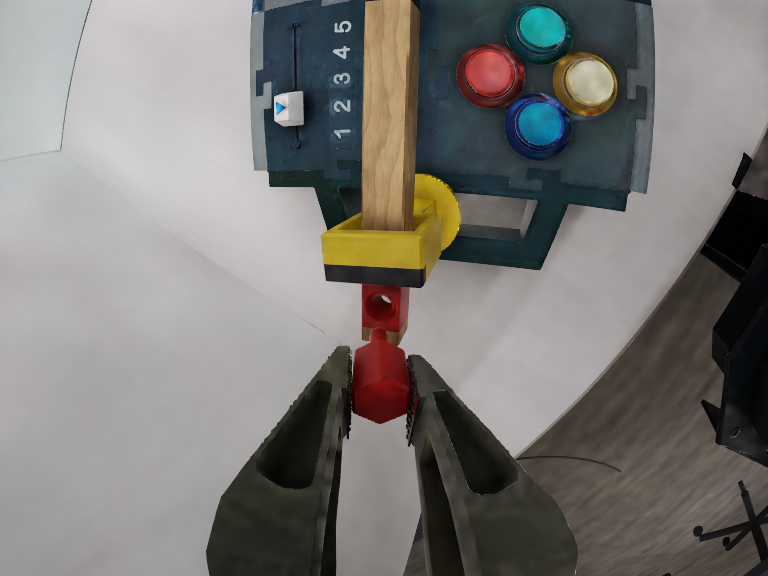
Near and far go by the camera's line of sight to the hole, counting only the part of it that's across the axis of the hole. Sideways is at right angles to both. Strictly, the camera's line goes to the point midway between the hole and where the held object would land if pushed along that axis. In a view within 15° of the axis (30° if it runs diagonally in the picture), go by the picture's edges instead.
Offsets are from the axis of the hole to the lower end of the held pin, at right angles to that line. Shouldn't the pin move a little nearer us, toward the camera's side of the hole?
Yes
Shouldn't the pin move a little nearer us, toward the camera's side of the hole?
Yes
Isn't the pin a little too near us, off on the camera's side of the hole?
No
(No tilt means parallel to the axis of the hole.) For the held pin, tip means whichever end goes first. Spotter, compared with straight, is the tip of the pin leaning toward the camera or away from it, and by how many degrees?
Away from the camera, 11°
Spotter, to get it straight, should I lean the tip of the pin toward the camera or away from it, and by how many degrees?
Toward the camera, 11°
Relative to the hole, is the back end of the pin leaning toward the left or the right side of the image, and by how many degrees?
Toward the right side, 16 degrees
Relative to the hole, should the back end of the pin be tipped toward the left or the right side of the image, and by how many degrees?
Toward the left side, 16 degrees
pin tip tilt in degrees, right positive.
-16
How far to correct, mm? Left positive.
4.6 mm
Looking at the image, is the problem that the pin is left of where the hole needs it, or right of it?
It's right of it.
